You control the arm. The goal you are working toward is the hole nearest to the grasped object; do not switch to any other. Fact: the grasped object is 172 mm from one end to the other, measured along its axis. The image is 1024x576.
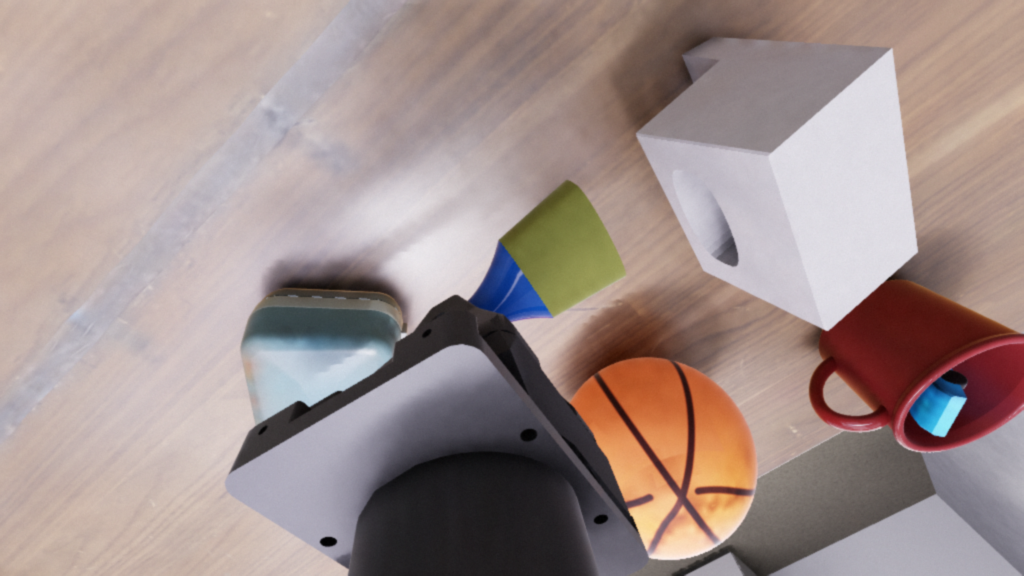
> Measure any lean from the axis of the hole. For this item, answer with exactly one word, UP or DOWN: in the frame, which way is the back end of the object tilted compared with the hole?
UP
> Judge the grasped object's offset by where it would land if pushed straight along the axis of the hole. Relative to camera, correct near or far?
Near
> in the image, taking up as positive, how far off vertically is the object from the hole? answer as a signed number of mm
+27.9 mm
